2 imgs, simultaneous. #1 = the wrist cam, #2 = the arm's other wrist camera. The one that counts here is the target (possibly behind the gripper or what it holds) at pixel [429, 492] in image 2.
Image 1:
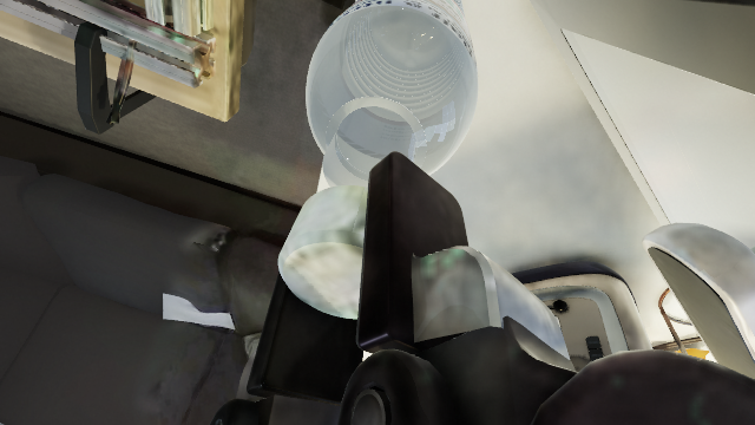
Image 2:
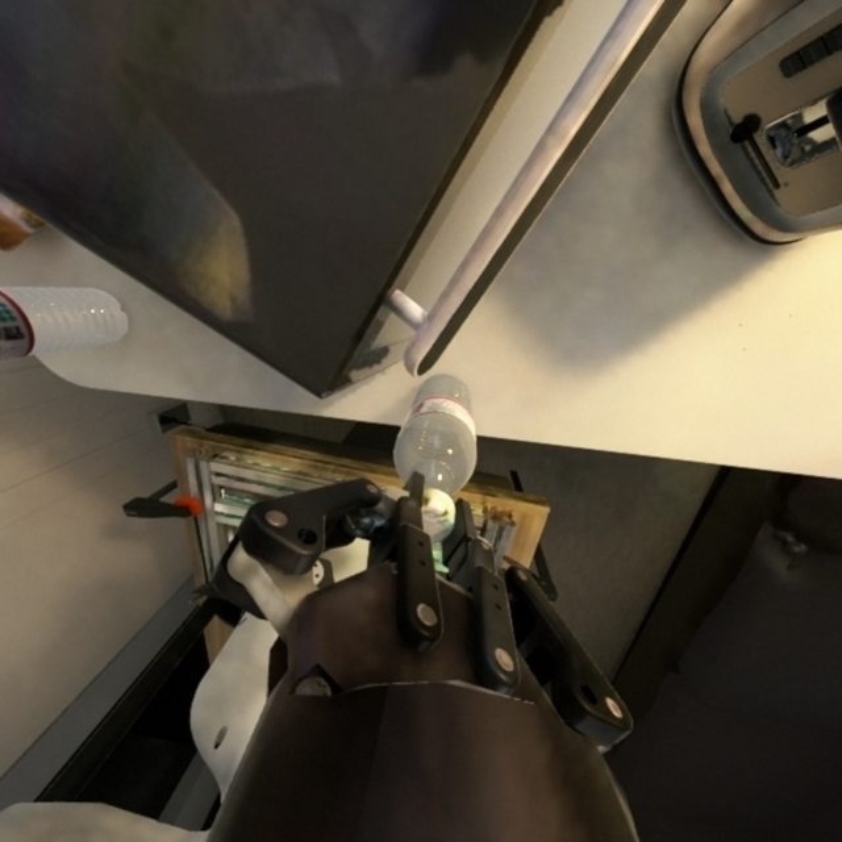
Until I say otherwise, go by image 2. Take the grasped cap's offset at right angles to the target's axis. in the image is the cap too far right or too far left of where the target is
too far right
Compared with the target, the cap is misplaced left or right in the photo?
Right
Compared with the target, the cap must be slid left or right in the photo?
Left
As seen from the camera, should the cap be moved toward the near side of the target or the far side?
far
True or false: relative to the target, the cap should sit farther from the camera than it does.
True
